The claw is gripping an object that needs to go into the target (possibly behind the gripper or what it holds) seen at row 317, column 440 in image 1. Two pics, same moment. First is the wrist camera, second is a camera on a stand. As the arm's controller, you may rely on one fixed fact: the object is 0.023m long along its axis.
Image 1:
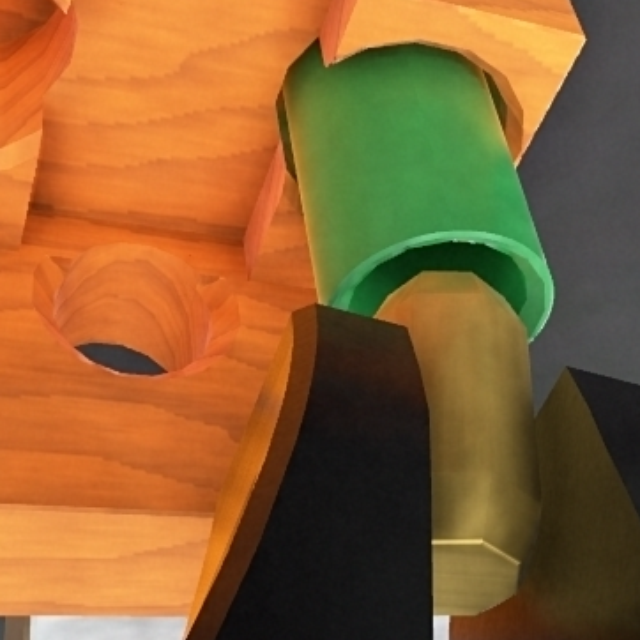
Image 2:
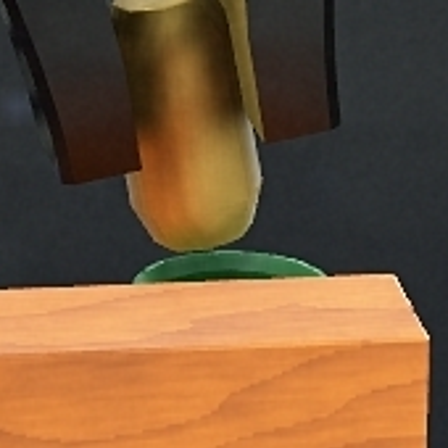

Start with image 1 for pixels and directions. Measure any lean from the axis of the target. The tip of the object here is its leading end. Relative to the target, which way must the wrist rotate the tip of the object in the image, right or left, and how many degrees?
Left, 9 degrees
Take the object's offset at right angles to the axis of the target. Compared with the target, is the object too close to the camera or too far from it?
Too close
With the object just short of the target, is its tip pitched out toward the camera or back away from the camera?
Back away from the camera
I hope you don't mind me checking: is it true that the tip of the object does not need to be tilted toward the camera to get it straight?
No
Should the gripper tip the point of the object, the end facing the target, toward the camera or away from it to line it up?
Toward the camera
